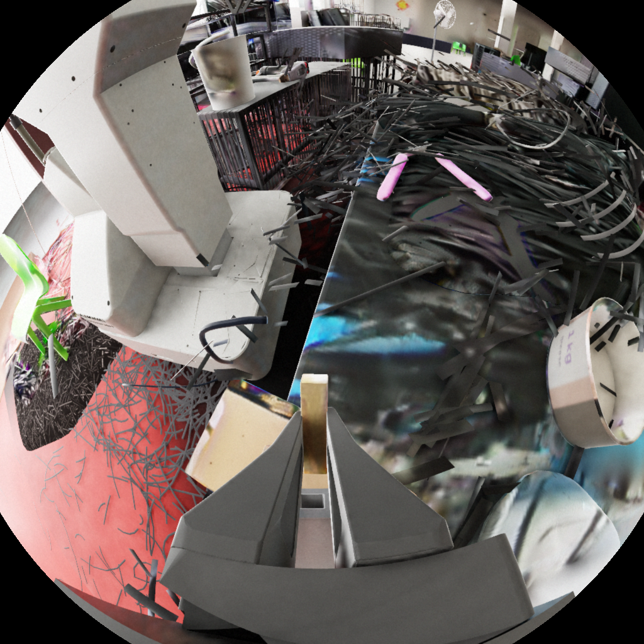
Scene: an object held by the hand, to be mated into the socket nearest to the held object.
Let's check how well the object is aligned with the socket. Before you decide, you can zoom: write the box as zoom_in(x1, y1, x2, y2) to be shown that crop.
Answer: zoom_in(240, 360, 410, 530)
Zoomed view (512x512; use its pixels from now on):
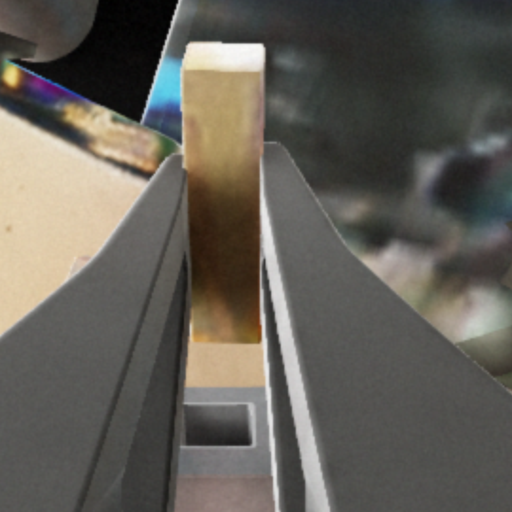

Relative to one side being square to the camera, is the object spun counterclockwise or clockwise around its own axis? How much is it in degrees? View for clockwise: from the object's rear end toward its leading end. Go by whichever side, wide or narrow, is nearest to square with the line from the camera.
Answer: 3 deg clockwise

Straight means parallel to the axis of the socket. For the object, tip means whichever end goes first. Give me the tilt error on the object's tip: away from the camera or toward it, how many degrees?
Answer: Away from the camera, 6°

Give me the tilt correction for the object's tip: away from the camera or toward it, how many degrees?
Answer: Toward the camera, 6°

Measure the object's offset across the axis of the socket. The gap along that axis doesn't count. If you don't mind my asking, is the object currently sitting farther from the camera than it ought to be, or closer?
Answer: farther

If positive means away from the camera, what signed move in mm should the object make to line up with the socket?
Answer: -6.8 mm
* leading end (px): (227, 325)
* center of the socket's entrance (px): (215, 424)
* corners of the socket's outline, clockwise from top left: (180, 404), (251, 404), (252, 445), (176, 445)
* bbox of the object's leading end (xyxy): [190, 305, 262, 345]
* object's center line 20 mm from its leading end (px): (226, 226)
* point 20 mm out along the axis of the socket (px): (211, 332)
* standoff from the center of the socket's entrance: 16.6 mm
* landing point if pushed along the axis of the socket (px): (229, 399)
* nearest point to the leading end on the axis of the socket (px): (211, 349)
